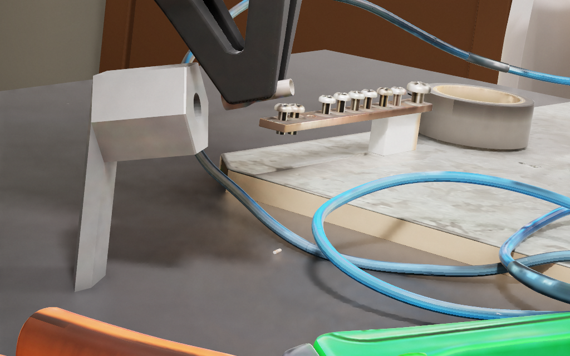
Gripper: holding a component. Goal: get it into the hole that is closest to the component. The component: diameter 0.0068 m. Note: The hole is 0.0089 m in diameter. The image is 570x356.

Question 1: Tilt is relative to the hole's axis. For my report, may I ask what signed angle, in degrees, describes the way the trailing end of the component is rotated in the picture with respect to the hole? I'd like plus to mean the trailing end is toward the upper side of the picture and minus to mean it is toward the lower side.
+4.5°
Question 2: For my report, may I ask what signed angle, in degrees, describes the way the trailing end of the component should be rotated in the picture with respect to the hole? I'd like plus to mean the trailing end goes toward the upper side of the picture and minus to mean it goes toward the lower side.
-4.5°
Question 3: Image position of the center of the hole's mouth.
(197, 107)
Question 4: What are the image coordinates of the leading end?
(224, 98)
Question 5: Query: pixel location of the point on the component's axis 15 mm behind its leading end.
(273, 90)
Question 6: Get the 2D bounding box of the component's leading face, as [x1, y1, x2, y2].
[220, 87, 228, 110]
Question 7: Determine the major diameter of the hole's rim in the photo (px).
30
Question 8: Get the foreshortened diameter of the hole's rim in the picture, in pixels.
7
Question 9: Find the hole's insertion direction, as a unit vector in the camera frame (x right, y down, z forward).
[-0.98, 0.08, 0.19]
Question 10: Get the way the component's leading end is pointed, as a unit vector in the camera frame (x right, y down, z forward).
[-0.95, 0.15, 0.28]
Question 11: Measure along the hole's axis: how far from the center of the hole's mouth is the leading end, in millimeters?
8.6 mm
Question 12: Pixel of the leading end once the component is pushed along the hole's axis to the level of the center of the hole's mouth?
(196, 101)
